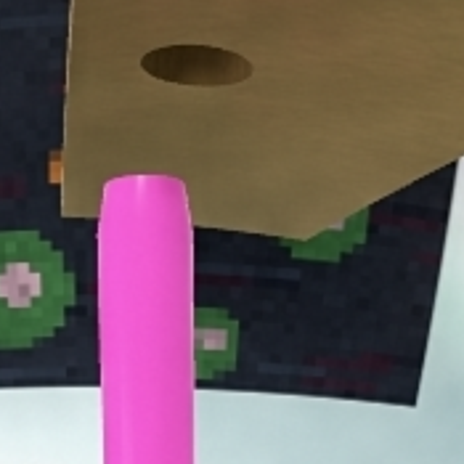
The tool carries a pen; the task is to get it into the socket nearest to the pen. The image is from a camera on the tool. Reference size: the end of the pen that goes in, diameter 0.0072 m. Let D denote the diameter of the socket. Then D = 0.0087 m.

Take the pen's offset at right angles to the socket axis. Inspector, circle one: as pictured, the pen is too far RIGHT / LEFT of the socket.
Left
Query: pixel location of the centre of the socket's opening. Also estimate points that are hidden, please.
[196, 66]
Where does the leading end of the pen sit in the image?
[144, 184]
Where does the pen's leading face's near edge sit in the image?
[144, 174]
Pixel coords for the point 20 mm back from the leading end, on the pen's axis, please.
[148, 428]
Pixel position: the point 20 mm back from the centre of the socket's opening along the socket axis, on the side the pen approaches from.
[176, 294]
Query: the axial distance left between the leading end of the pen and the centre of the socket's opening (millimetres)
11 mm
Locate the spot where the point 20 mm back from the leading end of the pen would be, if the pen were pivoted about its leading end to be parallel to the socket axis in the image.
[125, 428]
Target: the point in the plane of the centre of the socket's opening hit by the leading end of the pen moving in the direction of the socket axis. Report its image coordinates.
[156, 62]
